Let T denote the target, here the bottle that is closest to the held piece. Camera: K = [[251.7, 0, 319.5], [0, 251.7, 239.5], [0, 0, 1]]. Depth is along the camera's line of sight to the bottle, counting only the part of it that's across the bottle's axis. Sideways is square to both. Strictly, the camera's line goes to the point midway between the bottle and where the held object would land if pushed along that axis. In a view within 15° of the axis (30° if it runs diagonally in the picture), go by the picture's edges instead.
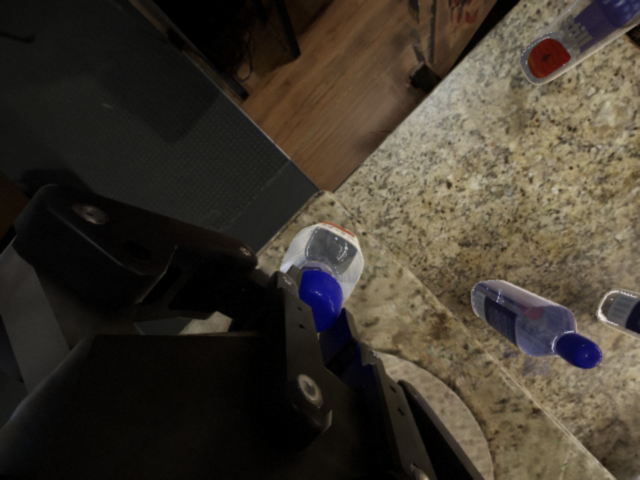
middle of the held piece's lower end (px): (316, 292)
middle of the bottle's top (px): (311, 285)
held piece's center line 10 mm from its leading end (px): (312, 301)
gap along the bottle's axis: 13.1 mm
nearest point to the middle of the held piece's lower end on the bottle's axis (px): (307, 292)
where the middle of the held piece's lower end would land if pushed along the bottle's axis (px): (319, 285)
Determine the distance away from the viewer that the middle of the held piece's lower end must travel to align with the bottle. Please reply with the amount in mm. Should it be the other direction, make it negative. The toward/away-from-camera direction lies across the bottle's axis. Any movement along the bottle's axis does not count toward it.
2.4
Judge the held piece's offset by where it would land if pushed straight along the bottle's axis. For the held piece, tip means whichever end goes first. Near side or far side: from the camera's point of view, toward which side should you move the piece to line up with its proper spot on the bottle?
Far side
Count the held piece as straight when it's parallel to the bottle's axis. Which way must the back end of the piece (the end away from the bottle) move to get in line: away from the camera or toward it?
Toward it
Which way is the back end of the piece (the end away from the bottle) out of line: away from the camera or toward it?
Away from the camera
